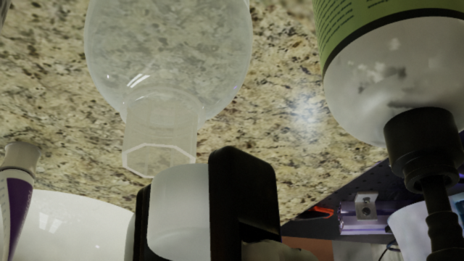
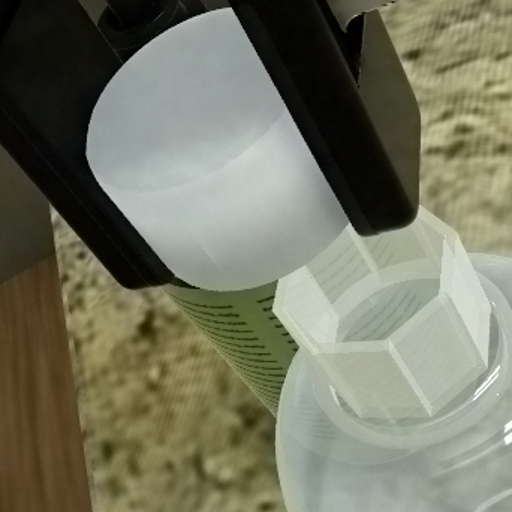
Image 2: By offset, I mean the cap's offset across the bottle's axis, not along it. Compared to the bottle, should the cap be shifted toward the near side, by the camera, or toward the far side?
Toward the near side, 12.3 mm.
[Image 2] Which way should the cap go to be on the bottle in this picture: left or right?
right
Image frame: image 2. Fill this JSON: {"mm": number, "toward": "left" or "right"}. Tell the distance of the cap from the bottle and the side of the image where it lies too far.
{"mm": 5.4, "toward": "left"}
